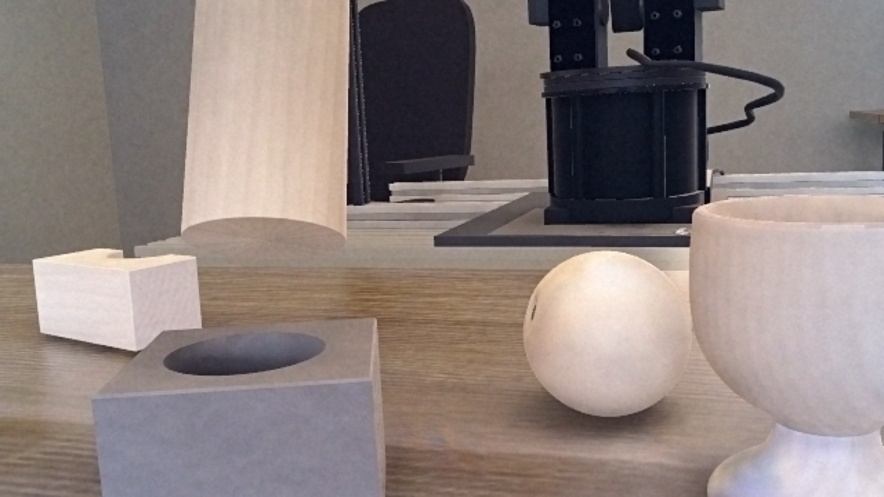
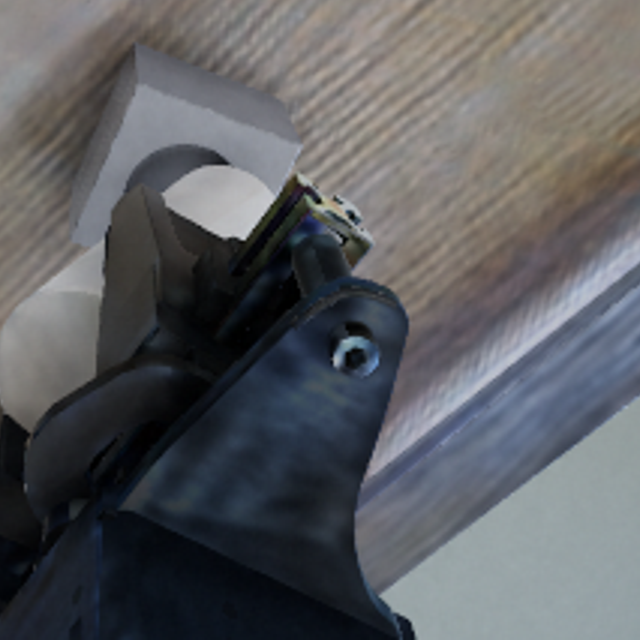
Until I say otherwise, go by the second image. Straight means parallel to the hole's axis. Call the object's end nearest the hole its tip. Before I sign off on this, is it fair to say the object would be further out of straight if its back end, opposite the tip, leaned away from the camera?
No
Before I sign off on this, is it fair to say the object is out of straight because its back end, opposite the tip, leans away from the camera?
No
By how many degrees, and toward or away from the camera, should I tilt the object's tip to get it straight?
16.0 degrees, toward the camera.
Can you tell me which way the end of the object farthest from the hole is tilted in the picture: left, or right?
Left
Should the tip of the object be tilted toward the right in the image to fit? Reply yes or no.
no
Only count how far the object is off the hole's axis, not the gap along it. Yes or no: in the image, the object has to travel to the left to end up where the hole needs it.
Yes
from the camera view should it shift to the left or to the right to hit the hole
to the left
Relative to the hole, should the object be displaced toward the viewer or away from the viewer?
Away from the viewer
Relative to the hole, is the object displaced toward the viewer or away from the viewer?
Toward the viewer
